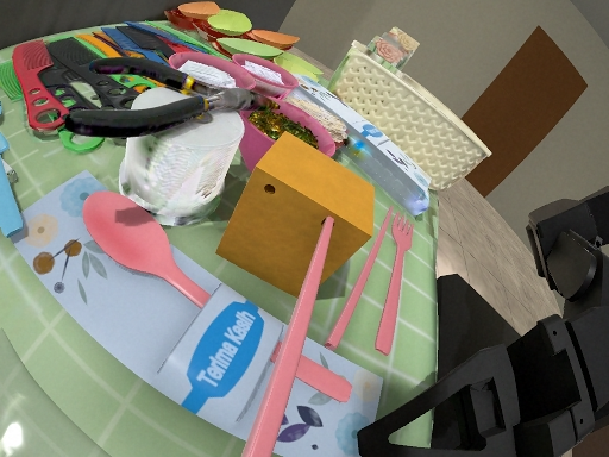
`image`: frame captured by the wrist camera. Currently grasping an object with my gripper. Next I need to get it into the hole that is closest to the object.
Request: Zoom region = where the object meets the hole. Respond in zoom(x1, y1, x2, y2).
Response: zoom(300, 160, 420, 280)
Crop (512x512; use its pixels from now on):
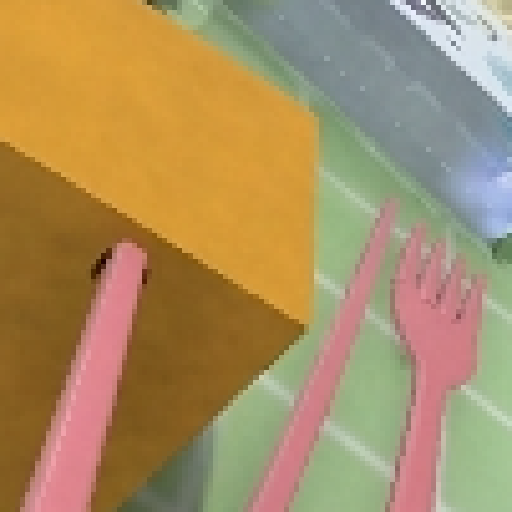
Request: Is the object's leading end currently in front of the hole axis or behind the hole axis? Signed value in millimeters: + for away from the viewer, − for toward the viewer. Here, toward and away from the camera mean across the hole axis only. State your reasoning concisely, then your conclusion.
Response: Leading end at (128, 256), hole at (119, 274)
Gap along the axis ≈ 0.3 mm
Pushed straight in, it lands at (128, 254)
Its miss has a component of 21.2 px toward the viewer
Scale that way ≈ 8.16 px/mm
Offset = 21.2 / 8.16 = 2.6 mm
Answer: -2.6
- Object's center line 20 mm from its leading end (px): (86, 398)
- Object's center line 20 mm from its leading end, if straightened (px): (92, 400)
